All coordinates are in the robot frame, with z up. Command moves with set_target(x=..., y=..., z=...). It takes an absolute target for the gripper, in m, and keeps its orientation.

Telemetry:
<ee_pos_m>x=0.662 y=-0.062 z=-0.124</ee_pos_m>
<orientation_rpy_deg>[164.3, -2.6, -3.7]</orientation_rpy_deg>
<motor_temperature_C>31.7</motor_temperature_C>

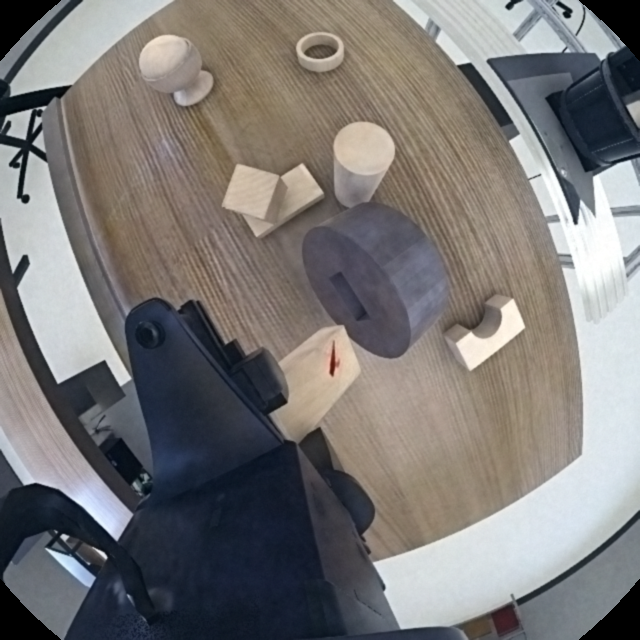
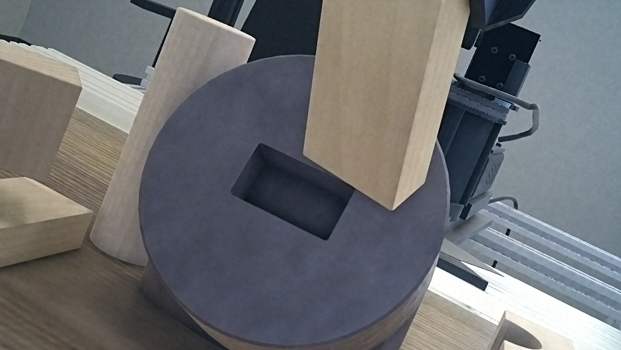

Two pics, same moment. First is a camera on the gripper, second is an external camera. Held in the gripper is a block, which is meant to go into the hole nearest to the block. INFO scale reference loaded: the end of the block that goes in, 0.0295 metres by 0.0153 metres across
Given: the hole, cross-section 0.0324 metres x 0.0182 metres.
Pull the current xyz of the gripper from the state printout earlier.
x=0.662 y=-0.062 z=-0.124
